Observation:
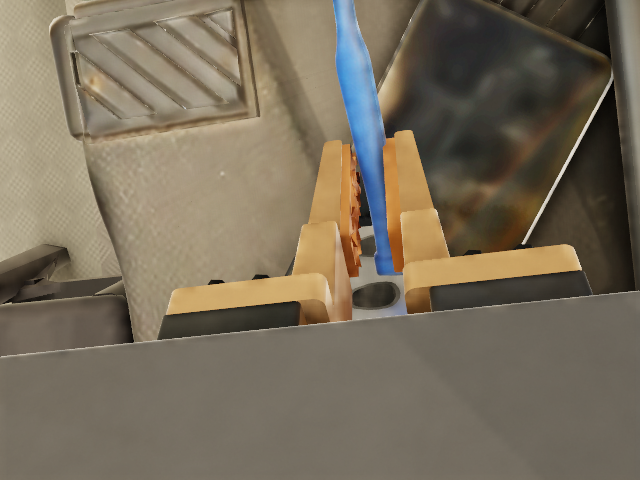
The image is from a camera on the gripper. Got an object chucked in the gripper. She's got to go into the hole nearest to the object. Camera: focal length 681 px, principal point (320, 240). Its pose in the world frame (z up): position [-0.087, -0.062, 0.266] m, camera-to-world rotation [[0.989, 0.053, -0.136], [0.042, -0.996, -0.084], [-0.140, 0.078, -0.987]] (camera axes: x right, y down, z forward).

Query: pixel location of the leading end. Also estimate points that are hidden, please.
(392, 275)
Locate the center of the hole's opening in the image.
(373, 295)
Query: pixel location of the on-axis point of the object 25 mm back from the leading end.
(379, 208)
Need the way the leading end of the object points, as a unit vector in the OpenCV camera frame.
[0.20, 0.72, 0.66]
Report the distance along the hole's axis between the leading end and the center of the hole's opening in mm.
4.8 mm
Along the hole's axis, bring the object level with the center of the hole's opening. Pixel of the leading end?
(394, 287)
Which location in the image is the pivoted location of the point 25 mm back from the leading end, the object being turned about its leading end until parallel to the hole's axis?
(379, 203)
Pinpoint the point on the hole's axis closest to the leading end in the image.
(370, 283)
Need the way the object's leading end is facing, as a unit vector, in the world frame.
[0.15, -0.77, -0.63]
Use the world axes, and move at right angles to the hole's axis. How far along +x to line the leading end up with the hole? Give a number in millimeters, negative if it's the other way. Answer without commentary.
-5.8
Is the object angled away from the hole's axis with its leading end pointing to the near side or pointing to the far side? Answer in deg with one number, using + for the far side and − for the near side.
+5
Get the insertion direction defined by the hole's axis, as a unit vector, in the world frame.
[0.15, -0.82, -0.56]
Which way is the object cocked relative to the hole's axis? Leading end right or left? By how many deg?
1° right
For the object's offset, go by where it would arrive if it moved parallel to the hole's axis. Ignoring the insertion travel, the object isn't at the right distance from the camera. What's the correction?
Bring it closer to the camera.
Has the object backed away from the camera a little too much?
Yes
